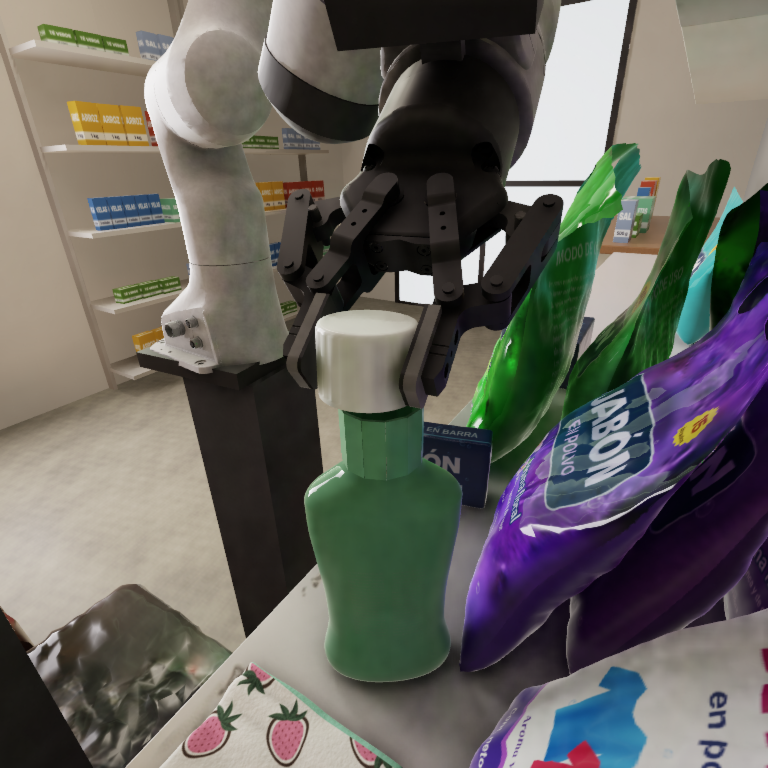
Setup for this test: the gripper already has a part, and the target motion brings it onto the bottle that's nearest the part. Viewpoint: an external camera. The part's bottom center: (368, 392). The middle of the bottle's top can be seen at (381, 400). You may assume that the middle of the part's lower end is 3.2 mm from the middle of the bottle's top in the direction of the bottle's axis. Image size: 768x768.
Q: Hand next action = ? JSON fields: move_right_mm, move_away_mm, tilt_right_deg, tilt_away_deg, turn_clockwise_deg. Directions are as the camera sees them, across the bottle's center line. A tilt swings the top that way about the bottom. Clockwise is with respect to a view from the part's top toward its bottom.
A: {"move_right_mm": 5.6, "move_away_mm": -2.2, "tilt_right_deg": -2, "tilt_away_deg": -2, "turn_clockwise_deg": 0}

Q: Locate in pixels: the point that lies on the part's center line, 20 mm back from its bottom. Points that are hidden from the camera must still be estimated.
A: (367, 348)

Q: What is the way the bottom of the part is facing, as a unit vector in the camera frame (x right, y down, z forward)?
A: [-0.01, 0.92, 0.40]

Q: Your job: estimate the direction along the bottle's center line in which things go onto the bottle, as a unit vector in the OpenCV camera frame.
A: [0.02, 0.90, 0.43]

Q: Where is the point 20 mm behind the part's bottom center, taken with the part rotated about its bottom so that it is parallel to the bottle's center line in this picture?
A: (366, 349)

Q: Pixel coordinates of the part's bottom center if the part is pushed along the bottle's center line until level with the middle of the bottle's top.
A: (368, 398)
